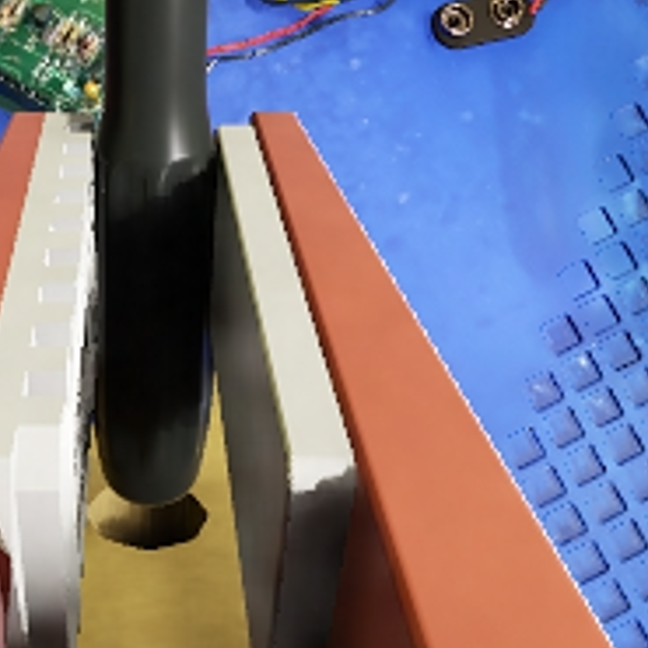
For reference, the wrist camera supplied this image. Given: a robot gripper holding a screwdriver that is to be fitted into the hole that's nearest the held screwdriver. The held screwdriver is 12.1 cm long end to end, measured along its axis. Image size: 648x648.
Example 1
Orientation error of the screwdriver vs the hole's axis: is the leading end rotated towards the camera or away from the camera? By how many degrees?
13.7° away
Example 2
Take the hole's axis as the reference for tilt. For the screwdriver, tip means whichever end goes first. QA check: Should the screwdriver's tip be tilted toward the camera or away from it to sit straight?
The tip should be tilted 13.7° toward the camera.
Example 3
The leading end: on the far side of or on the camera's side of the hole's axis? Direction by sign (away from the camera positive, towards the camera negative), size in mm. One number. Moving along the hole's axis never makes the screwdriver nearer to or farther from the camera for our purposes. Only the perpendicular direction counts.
-3
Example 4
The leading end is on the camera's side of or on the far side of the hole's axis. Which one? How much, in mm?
3 mm to the camera's side
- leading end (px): (150, 480)
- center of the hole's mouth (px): (147, 513)
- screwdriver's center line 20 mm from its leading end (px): (152, 316)
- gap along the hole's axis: 5 mm
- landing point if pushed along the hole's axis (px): (148, 527)
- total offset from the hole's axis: 3 mm
